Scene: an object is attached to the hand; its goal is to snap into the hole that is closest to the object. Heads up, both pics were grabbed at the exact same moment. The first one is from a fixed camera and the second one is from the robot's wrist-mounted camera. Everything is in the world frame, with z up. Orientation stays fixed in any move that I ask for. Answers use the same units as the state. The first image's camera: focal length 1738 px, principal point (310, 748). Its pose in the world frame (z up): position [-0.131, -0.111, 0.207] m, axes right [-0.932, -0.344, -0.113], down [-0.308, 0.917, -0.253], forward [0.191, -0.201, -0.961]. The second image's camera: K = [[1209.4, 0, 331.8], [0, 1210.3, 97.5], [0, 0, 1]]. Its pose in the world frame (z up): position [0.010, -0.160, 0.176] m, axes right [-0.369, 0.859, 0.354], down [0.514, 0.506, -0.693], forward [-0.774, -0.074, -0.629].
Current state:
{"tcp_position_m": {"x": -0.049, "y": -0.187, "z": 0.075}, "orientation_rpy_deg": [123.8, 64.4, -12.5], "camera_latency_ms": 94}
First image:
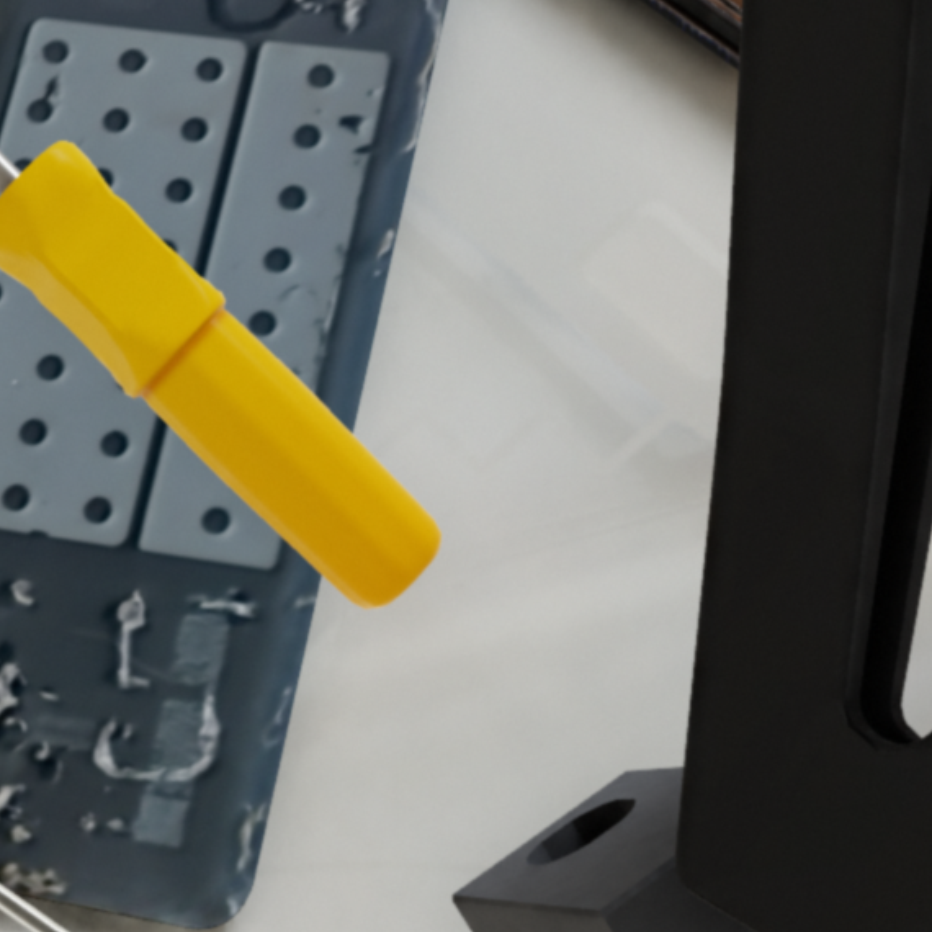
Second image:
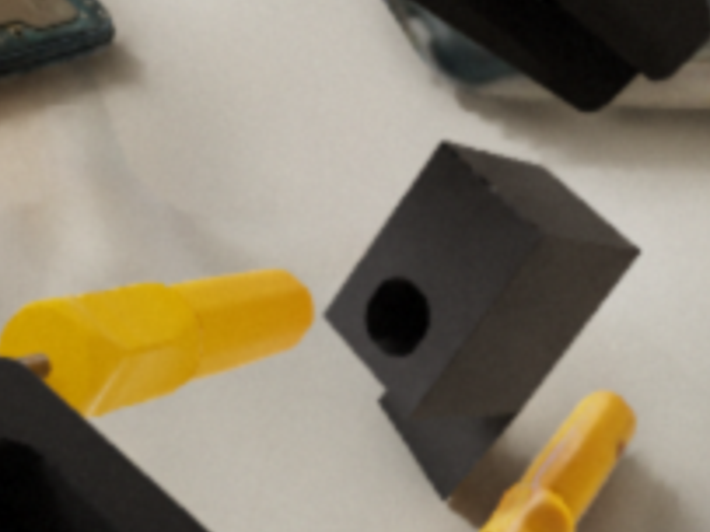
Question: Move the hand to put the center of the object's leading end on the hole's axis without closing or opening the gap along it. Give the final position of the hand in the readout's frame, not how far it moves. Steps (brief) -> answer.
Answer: Now at {"x": -0.049, "y": -0.187, "z": 0.075}
Move by {"x": 0.000, "y": -0.002, "z": -0.002}
x: -0.049 + 0.000 = -0.049
y: -0.187 - 0.002 = -0.189
z: 0.075 - 0.002 = 0.073
Final answer: {"x": -0.049, "y": -0.189, "z": 0.073}
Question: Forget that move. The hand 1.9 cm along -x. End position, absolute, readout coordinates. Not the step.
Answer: {"x": -0.068, "y": -0.187, "z": 0.075}
